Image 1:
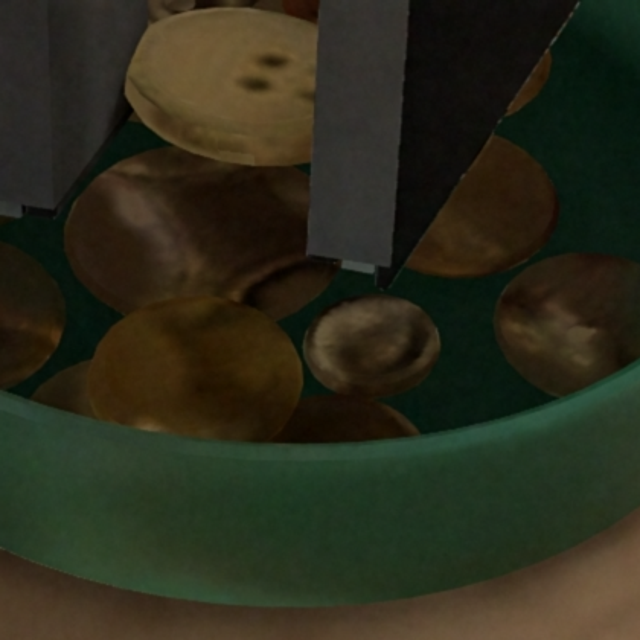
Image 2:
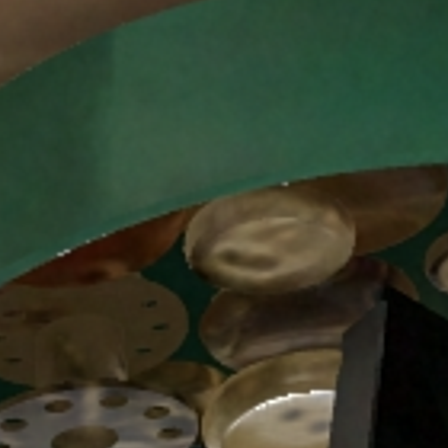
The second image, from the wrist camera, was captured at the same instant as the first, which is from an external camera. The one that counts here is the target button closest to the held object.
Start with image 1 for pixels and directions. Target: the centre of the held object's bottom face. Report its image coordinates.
(253, 107)
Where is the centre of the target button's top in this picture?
(206, 225)
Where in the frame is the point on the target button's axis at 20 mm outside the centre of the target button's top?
(189, 37)
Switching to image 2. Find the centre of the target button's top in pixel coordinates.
(311, 327)
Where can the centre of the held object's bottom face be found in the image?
(307, 396)
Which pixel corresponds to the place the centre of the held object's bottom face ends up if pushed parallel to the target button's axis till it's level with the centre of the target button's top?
(293, 302)
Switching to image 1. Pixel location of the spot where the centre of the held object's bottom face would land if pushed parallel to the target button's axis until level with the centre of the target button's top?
(259, 196)
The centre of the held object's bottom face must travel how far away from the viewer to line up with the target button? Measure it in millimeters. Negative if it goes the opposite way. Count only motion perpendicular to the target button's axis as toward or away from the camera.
-4
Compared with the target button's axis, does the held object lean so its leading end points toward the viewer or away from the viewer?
toward
